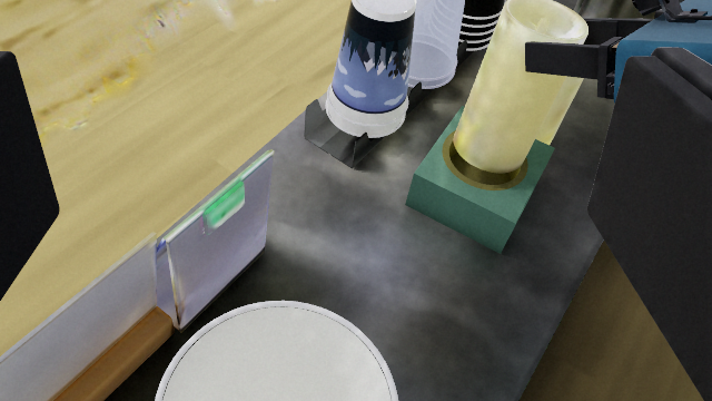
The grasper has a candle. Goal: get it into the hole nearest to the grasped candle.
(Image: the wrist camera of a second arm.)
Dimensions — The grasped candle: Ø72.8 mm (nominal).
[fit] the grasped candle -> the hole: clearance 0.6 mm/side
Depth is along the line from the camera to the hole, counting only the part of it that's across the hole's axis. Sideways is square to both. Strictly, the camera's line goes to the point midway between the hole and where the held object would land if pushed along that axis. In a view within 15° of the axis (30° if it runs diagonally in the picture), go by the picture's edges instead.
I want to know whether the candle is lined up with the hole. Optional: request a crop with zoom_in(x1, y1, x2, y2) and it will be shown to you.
zoom_in(310, 0, 610, 300)
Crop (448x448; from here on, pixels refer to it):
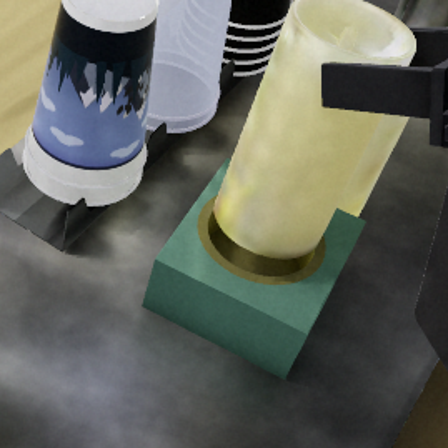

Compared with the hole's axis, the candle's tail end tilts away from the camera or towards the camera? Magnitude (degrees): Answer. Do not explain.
8 degrees away

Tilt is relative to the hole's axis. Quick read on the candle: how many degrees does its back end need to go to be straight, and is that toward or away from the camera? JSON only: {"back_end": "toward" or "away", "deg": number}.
{"back_end": "toward", "deg": 8}

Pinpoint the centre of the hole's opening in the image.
x=261, y=234

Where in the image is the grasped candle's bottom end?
x=265, y=223

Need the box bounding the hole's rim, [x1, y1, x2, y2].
[207, 195, 315, 276]

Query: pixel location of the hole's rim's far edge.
x=275, y=200

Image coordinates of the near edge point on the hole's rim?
x=246, y=271

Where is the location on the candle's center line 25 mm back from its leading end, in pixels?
x=278, y=193

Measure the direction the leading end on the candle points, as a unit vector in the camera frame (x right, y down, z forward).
[-0.19, 0.70, 0.69]

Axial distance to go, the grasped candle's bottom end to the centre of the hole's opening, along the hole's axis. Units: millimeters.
12.6 mm
